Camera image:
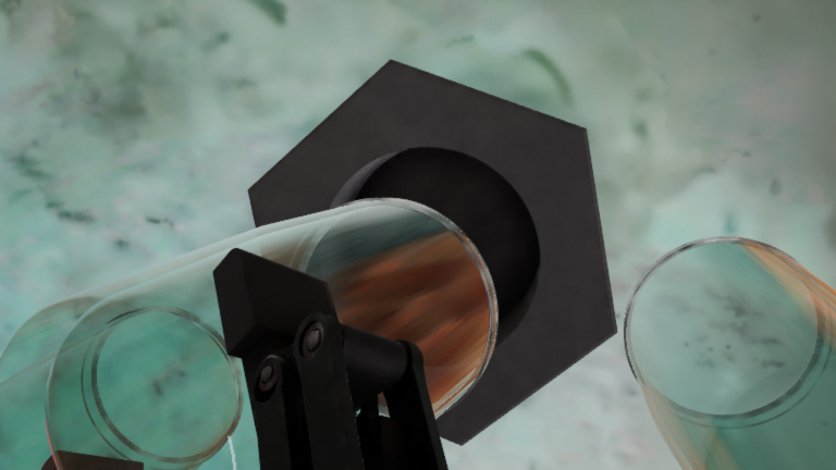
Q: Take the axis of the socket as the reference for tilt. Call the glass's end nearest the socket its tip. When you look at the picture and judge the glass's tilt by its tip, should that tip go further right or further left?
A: The tip should go further left.
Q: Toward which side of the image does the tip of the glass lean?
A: Right
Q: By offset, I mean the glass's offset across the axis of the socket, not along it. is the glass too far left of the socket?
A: yes
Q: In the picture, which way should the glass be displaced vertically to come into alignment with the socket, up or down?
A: Up
